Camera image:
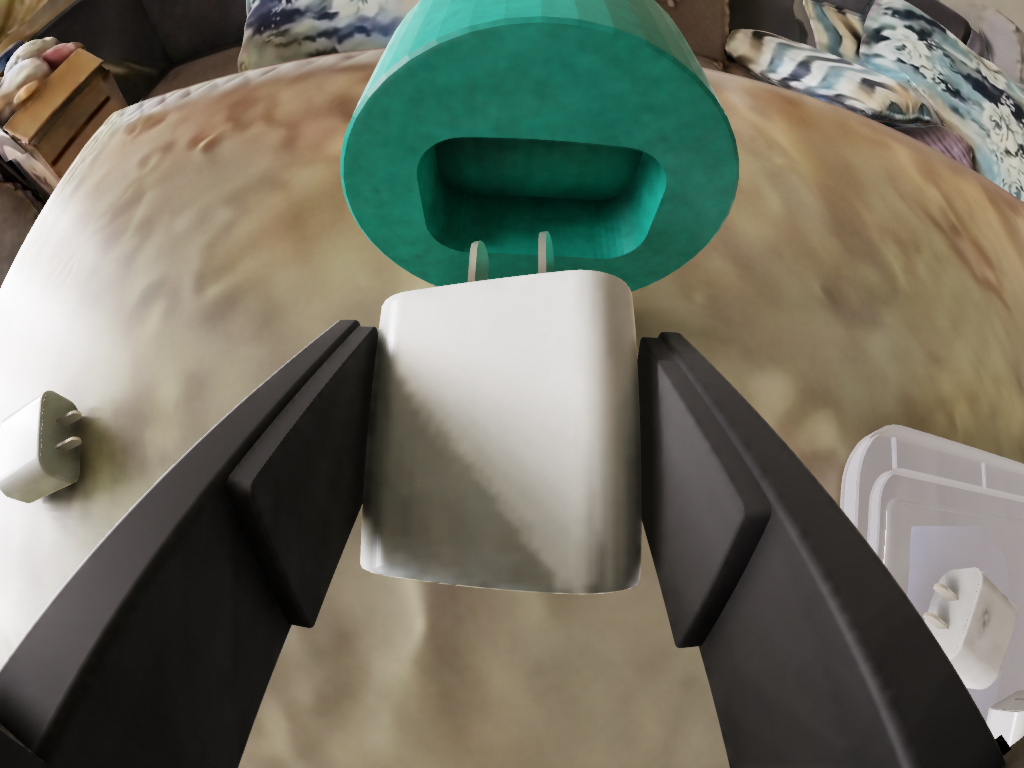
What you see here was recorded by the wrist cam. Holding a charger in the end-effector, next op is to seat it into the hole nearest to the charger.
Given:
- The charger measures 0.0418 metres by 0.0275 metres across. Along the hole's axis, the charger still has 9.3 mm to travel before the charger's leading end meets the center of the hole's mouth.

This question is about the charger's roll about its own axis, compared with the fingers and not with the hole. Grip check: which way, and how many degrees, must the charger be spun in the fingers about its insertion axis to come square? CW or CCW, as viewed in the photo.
CW 17°

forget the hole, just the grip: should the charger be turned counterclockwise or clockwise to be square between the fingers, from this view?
clockwise

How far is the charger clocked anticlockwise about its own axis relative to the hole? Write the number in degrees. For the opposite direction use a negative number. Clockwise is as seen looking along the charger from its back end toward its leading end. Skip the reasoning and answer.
18

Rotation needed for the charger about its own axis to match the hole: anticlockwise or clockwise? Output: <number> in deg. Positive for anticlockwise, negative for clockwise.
-18

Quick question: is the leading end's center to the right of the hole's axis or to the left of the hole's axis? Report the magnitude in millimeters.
left, 5.2 mm

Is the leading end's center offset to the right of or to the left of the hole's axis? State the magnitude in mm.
left, 5.2 mm

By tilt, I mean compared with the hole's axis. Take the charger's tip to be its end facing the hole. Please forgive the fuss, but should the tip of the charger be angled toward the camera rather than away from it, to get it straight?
No

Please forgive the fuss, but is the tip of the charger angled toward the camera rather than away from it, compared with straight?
Yes

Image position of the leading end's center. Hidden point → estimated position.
[512, 238]

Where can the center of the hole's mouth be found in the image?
[540, 204]

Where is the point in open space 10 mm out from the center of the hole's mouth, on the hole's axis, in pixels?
[540, 242]

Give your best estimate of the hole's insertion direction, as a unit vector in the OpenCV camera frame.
[0.03, -0.93, 0.37]

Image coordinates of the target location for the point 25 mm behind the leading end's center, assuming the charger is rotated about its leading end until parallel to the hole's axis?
[508, 360]

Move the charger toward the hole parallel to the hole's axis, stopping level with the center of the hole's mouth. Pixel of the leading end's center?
[514, 203]
